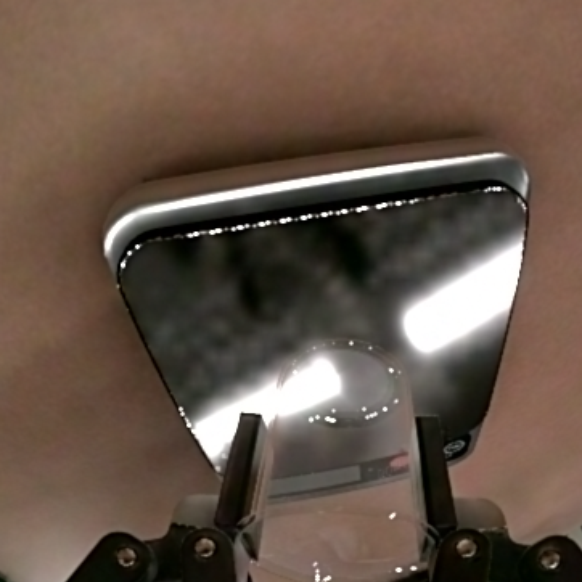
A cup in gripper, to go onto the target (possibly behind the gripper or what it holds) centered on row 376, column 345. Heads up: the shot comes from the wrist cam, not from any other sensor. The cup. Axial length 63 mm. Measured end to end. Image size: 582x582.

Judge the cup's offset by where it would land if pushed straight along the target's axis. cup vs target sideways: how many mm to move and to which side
1.1 mm, right
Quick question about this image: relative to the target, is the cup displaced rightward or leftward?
It's displaced leftward.
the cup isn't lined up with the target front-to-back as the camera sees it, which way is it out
forward, toward the camera
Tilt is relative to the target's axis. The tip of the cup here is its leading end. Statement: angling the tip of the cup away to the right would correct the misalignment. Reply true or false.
false
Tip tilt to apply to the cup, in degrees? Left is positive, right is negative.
+12.2°
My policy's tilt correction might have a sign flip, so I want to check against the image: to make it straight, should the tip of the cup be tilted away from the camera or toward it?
The tip should be tilted toward the camera.
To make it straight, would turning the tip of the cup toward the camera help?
Yes
